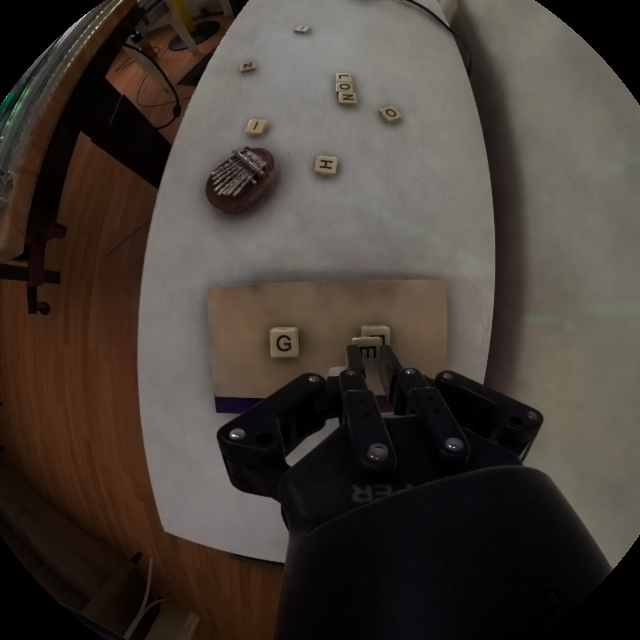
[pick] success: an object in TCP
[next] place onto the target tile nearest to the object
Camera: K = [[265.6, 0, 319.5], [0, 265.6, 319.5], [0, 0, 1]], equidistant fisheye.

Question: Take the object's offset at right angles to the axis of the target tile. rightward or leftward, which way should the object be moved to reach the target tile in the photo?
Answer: rightward

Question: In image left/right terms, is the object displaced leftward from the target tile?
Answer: Yes

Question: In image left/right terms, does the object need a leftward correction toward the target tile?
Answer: No

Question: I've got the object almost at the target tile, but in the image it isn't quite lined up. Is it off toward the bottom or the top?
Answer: bottom
